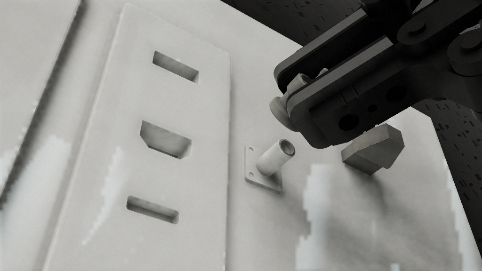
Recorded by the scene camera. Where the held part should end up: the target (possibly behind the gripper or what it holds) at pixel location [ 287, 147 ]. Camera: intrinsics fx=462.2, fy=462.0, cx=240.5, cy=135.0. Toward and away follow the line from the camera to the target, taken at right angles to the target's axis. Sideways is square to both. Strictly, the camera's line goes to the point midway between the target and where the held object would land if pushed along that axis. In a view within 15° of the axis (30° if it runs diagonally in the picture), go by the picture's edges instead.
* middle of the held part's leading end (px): (284, 117)
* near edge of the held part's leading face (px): (278, 121)
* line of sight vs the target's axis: 53.7°
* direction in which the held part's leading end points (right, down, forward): [-0.62, 0.68, 0.40]
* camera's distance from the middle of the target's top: 17.6 cm
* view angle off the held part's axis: 71.5°
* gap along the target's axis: 13 mm
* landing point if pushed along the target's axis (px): (263, 138)

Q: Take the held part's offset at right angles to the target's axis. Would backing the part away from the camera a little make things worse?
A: No

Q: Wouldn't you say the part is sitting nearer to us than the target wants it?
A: Yes

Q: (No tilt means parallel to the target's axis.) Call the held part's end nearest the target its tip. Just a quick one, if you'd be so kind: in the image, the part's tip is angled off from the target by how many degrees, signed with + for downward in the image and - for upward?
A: +3.4°

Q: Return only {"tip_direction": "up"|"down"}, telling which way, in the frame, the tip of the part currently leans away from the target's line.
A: {"tip_direction": "down"}

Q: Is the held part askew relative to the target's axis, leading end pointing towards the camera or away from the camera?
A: towards

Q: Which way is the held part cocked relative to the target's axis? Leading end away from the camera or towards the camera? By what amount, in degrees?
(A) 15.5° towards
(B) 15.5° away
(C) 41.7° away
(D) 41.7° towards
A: A
